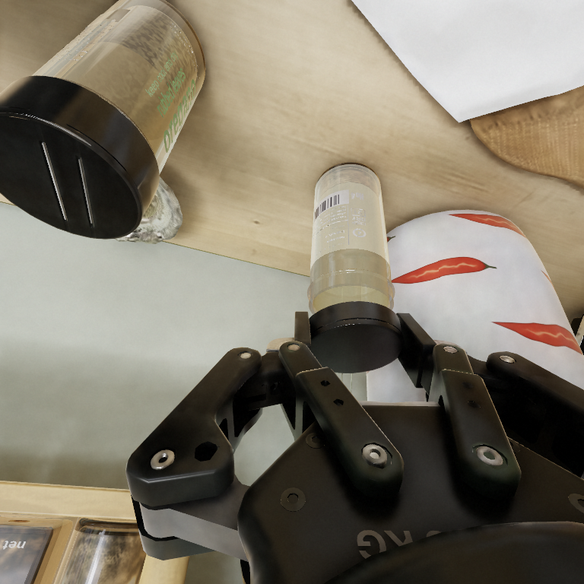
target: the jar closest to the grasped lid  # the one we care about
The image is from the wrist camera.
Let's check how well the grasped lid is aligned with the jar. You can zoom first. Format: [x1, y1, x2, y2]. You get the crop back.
[260, 200, 440, 380]
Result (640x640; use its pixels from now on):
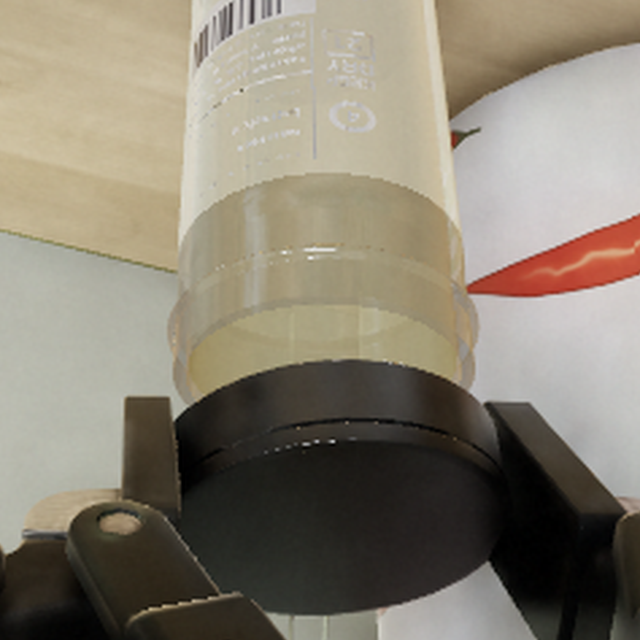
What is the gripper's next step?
Tilt the grasped lid's tail end 5 degrees to the left and 7 degrees further from the camera, pivoting on its leading end. Shift the grasped lid 3 mm nearer to the camera. Then guide it straight on.
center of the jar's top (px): [320, 379]
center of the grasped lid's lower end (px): [321, 463]
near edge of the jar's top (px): [318, 295]
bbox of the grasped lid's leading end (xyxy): [154, 358, 495, 545]
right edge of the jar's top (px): [476, 377]
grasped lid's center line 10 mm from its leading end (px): [329, 521]
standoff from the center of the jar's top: 13 mm
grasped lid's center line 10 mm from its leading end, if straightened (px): [323, 525]
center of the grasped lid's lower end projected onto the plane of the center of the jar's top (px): [319, 390]
